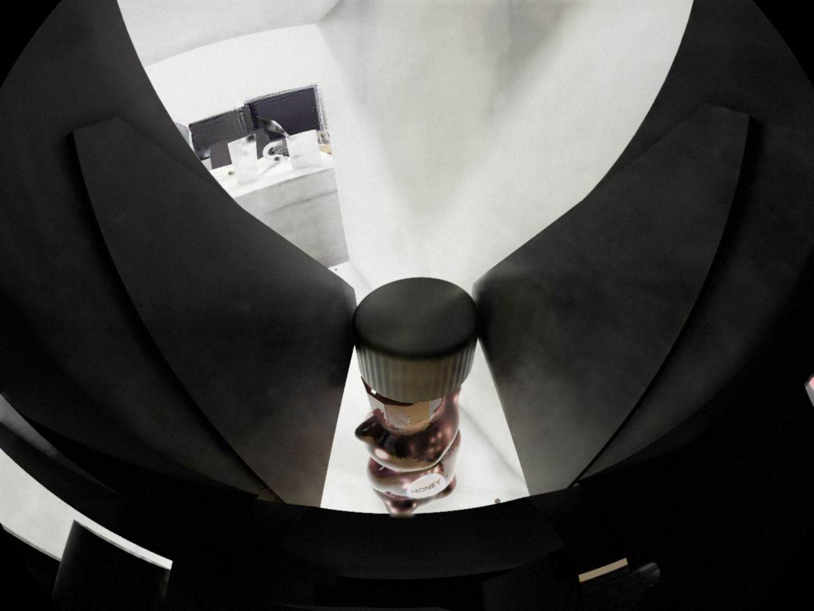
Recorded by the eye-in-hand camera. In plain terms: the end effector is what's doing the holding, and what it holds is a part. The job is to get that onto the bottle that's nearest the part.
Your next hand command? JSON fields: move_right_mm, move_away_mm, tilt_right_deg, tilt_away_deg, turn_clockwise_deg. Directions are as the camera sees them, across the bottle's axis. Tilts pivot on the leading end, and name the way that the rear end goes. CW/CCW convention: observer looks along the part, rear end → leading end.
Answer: {"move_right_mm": -5.4, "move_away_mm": 11.3, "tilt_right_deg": -1, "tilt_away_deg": 1, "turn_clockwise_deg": 0}
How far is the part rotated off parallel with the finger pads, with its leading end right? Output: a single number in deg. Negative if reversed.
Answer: -0.3
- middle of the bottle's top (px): [402, 371]
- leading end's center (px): [415, 354]
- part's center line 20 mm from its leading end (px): [414, 309]
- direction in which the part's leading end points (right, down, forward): [0.03, 0.76, 0.65]
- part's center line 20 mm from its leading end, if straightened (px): [413, 308]
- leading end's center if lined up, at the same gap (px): [398, 332]
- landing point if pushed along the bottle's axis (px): [417, 393]
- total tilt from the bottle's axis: 1.9°
